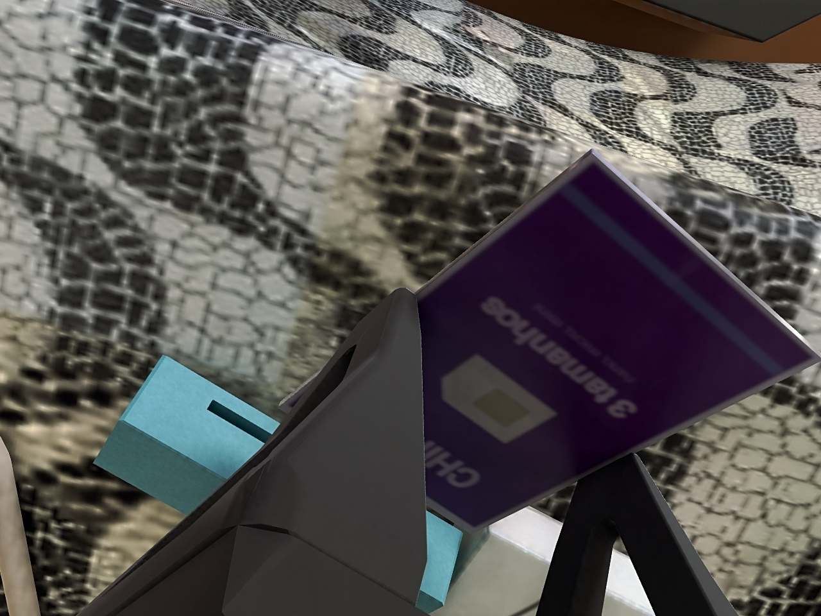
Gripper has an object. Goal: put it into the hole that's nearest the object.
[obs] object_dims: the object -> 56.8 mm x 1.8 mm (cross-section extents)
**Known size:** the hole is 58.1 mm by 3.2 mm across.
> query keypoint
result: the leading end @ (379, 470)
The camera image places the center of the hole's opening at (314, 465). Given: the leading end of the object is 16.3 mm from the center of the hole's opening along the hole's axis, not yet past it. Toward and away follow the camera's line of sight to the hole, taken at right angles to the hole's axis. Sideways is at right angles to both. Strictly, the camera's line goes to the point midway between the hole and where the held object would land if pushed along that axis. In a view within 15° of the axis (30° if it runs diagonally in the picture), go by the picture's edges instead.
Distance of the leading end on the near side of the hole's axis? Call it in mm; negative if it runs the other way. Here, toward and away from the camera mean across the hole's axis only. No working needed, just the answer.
-1.8
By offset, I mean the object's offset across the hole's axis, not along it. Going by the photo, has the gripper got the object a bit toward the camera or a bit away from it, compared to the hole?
A bit away from the camera, 1.8 mm.
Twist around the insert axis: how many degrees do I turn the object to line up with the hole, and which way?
3°, clockwise
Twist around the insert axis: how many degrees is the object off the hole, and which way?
3°, counterclockwise
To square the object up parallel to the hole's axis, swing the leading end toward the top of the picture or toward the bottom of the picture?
Down
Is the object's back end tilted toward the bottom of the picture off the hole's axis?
Yes
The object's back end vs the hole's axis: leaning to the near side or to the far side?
Far side
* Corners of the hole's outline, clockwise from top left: (212, 399), (414, 518), (411, 529), (206, 409)
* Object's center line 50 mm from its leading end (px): (533, 373)
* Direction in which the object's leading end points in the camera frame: [-0.61, 0.49, 0.62]
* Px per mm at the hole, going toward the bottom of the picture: 4.1
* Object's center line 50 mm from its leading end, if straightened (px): (505, 368)
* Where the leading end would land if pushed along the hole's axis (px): (347, 496)
